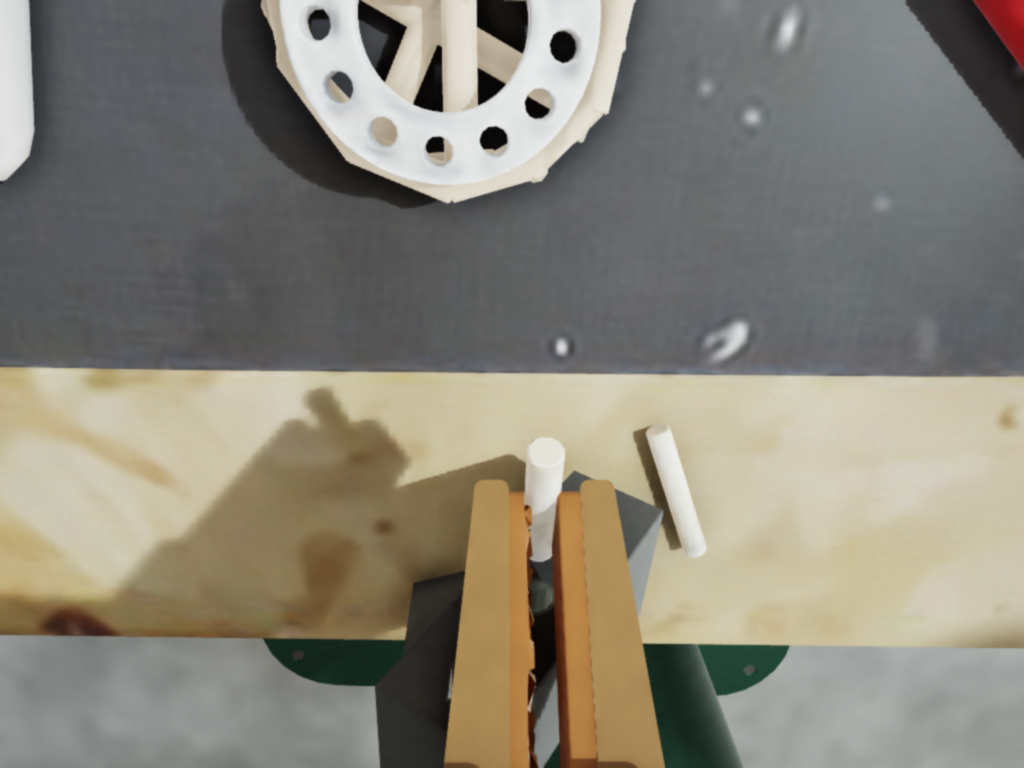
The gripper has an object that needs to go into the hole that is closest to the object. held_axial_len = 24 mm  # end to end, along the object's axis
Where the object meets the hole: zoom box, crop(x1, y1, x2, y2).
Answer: crop(390, 370, 680, 660)
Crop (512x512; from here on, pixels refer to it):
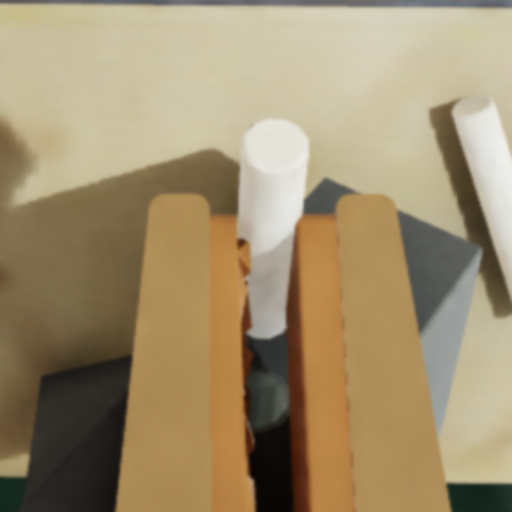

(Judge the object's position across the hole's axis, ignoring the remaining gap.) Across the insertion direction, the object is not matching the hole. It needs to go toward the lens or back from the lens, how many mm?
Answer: Toward the lens, 2.8 mm.

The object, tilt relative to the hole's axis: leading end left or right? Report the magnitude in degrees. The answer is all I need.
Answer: 1° right

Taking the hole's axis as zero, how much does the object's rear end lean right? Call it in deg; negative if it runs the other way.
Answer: -1

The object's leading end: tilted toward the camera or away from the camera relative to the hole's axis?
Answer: away

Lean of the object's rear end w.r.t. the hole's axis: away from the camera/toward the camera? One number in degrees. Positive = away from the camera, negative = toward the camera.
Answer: -15

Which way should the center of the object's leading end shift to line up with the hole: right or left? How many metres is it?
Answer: 0.0002 m left
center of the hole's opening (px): [250, 398]
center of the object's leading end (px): [262, 314]
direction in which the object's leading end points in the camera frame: [-0.01, 0.66, 0.75]
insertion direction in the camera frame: [-0.06, 0.83, 0.55]
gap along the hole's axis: 0.0070 m
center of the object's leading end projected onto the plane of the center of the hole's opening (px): [255, 373]
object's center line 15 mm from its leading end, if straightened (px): [278, 173]
